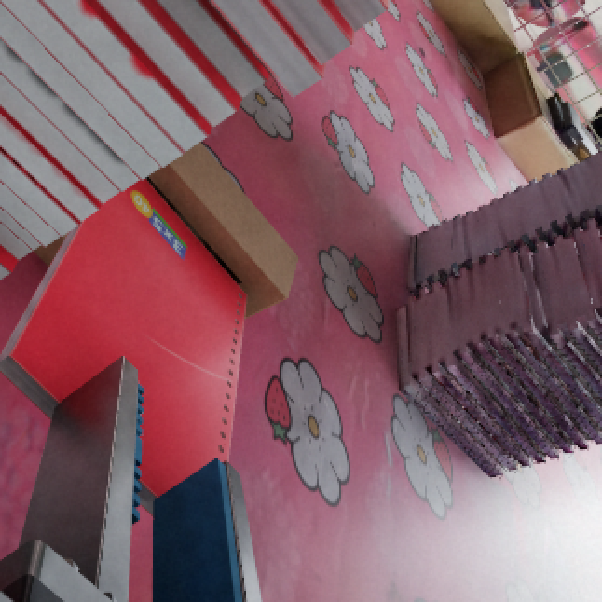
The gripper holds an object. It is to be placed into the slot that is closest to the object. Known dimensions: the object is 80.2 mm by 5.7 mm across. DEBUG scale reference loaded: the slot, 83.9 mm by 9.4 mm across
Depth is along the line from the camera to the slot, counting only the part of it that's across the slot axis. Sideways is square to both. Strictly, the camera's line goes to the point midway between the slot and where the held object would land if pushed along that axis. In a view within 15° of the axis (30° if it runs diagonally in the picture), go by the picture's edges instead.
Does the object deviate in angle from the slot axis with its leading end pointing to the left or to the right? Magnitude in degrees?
left, 5°

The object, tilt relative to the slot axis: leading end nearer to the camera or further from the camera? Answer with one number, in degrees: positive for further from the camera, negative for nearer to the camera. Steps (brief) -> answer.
Leading end at (180, 229)
50 mm back along its center line: (161, 297)
If it were straight, that would be at (141, 307)
The difference has a component of 16.1 px nearer to the camera
At about 2.1 px/mm, that's 16.1 / 2.1 = 7.7 mm
Its back end leans asin(7.7 / 50) = 9° that way, so its leading end points further from the camera
Final answer: 9

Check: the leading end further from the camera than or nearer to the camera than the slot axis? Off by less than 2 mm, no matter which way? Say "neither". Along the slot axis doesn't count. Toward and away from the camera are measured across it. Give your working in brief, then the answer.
Leading end at (180, 229), slot at (168, 214)
Gap along the axis ≈ 3.2 mm
Pushed straight in, it lands at (183, 224)
Its miss has a component of 2.6 px further from the camera
Scale that way ≈ 1.98 px/mm
Offset = 2.6 / 1.98 = 1.3 mm
Final answer: neither

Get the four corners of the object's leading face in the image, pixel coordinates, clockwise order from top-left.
(110, 158), (120, 150), (247, 295), (236, 301)

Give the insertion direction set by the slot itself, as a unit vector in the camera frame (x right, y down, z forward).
[0.29, -0.56, 0.78]

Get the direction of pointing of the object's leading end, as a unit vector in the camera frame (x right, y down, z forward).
[0.15, -0.48, 0.86]
